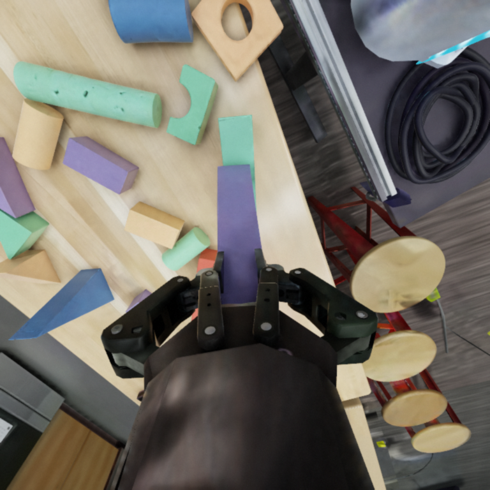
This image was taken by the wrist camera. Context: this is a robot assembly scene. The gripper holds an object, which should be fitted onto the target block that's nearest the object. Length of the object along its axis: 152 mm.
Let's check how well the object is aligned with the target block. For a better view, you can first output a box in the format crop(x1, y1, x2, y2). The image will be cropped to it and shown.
crop(100, 20, 370, 290)
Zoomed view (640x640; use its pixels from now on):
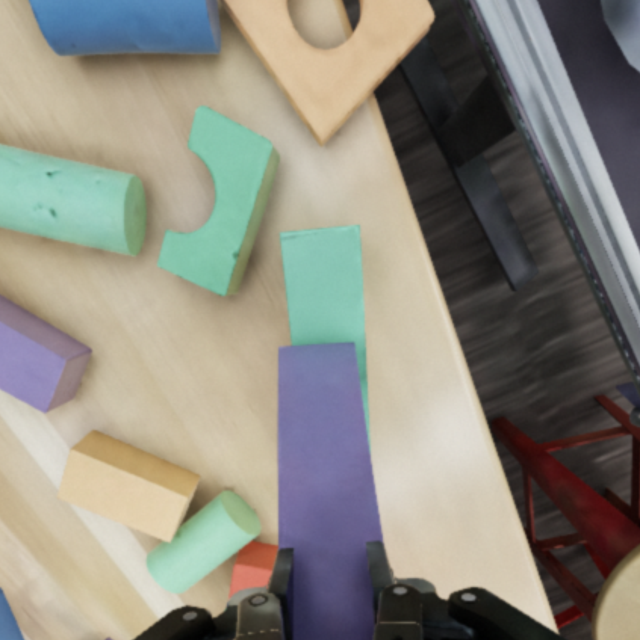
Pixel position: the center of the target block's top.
[332, 396]
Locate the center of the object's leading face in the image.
[322, 418]
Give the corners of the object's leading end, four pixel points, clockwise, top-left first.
[278, 345], [354, 341], [361, 483], [293, 487]
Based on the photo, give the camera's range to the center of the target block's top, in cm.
28.5 cm
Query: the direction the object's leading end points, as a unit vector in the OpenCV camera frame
[-0.02, -0.47, 0.88]
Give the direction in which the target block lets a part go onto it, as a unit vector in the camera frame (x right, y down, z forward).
[-0.02, -0.47, 0.88]
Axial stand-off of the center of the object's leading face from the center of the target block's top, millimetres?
Can't tell exactly from nearly end-on: roughly 0 to 8 mm. A look from the side would help.
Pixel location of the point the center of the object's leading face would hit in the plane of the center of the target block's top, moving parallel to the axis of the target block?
[322, 417]
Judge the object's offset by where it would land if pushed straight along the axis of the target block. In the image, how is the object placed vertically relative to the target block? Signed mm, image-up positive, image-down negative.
-11 mm
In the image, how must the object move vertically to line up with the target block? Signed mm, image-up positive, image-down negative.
+11 mm
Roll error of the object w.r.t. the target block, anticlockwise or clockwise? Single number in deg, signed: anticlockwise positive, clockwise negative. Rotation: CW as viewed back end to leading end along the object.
-1
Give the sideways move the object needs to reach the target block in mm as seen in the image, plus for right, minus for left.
+6 mm
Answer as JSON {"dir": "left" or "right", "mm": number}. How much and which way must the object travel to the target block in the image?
{"dir": "right", "mm": 6}
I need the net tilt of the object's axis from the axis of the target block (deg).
0°
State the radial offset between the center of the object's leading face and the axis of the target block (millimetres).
13 mm
